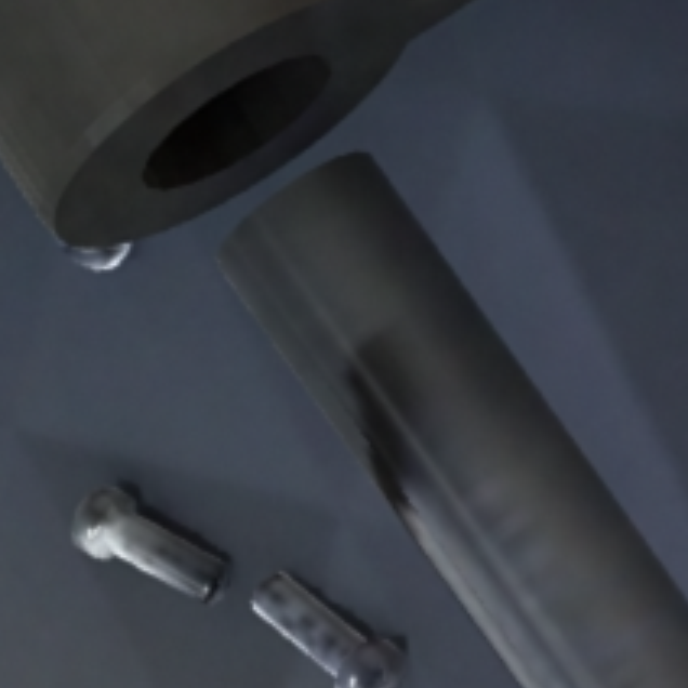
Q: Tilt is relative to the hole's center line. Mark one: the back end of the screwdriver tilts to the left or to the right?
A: right
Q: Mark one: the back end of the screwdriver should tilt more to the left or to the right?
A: left
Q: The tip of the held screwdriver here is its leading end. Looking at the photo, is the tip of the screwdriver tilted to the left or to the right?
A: To the left.
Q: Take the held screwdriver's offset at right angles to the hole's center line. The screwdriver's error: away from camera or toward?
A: Away from the camera.
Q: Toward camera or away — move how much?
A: 4.7 mm toward the camera.
